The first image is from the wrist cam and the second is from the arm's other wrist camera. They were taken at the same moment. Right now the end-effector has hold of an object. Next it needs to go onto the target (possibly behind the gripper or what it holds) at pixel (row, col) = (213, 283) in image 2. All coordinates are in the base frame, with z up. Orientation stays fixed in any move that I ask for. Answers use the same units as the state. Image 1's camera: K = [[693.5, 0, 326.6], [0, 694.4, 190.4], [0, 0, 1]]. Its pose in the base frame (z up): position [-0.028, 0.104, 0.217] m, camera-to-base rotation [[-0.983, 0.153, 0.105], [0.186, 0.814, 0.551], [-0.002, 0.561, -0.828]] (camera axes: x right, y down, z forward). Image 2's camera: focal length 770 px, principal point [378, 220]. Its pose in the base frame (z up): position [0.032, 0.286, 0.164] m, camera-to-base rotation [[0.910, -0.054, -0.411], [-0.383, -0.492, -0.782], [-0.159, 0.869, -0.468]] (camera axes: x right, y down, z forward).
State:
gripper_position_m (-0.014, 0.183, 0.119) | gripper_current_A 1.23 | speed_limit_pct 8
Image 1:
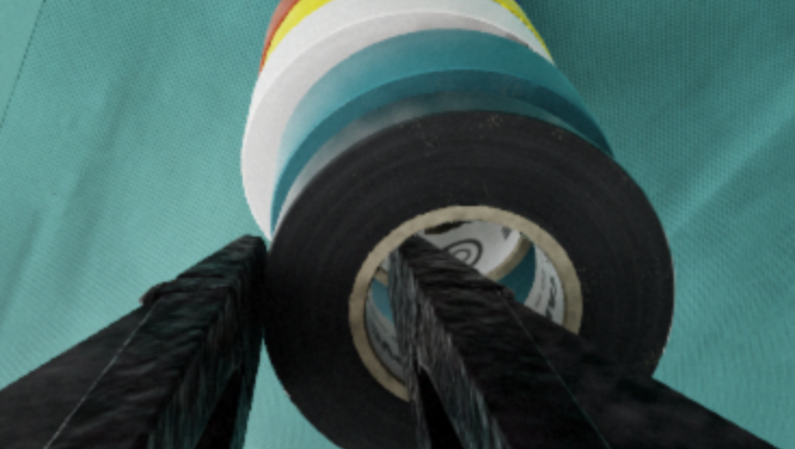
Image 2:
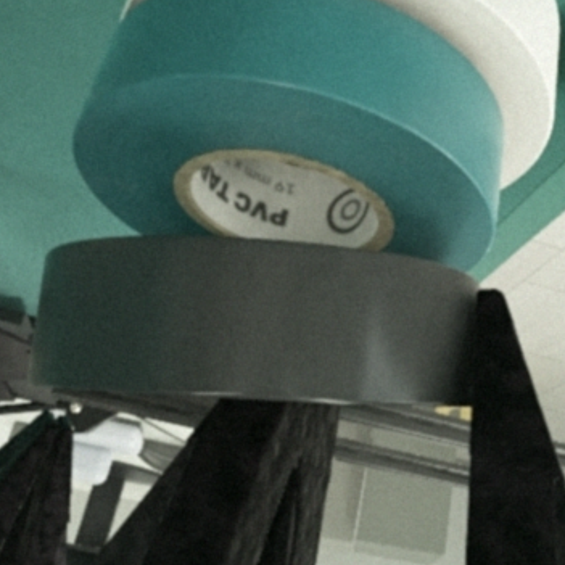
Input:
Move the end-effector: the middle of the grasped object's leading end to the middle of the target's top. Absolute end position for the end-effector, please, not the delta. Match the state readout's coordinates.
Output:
(-0.014, 0.183, 0.107)
